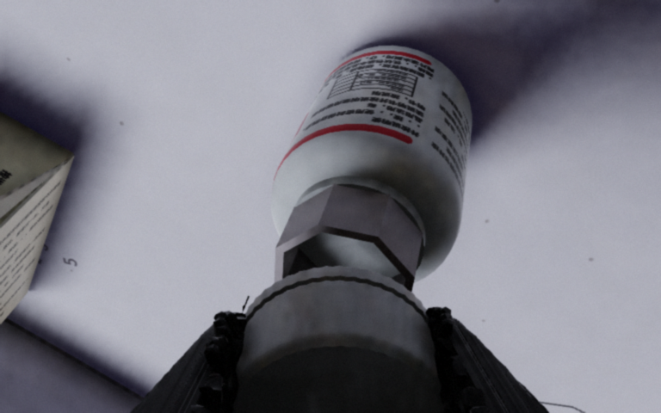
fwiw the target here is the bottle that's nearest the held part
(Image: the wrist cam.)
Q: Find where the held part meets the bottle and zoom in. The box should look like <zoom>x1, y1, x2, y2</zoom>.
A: <zoom>220, 133, 500, 413</zoom>
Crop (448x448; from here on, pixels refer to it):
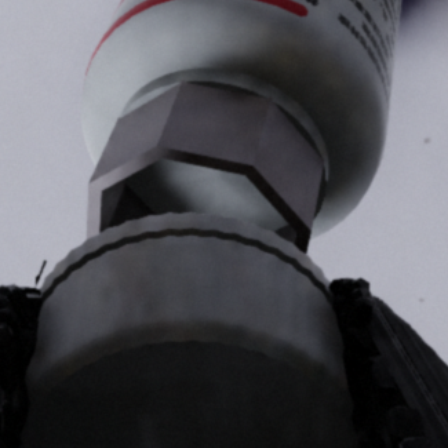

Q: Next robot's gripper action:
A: Tilt the held part's rear end 11° left and 9° to the far side, pivoting on its leading end. Move the held part 2.0 mm left and 1.5 mm to the near side. Then slide it straight on.
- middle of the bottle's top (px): [193, 241]
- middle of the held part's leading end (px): [186, 338]
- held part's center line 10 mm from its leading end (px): [186, 417]
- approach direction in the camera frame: [0.22, -0.58, 0.78]
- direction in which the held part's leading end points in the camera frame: [0.00, -0.51, 0.86]
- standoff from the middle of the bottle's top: 11.2 mm
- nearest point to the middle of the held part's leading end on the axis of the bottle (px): [169, 321]
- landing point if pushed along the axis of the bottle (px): [209, 256]
